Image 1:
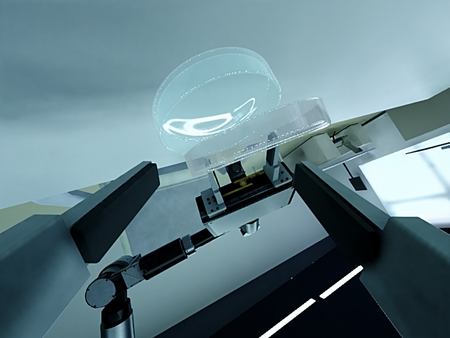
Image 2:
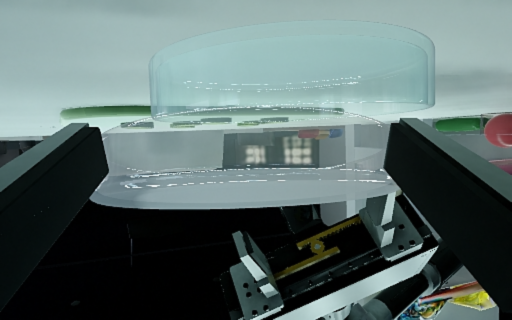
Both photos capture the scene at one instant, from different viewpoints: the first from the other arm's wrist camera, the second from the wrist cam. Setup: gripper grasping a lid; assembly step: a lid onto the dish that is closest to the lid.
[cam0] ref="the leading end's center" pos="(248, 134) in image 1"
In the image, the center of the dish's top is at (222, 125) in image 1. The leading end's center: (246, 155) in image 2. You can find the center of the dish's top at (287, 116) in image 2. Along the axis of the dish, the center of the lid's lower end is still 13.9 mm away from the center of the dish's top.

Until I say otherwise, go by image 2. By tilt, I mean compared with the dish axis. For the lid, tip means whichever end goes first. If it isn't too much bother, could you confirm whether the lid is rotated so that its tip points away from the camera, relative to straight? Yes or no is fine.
Yes
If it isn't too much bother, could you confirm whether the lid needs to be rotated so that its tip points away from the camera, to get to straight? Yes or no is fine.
No
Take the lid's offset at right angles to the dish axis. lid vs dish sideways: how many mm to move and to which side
16.0 mm, right
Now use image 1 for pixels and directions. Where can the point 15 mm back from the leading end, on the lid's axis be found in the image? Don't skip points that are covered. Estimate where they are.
(255, 151)
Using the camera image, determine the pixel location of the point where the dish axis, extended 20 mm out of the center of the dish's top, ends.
(232, 147)
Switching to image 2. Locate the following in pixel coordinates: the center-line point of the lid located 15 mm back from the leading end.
(247, 194)
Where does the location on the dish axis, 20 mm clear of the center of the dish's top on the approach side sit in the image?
(289, 169)
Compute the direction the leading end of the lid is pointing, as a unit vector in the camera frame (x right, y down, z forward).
[-0.04, -0.98, 0.19]
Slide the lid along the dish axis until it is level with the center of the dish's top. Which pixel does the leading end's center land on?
(244, 117)
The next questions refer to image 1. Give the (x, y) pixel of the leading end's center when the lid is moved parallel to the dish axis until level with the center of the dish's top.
(241, 119)
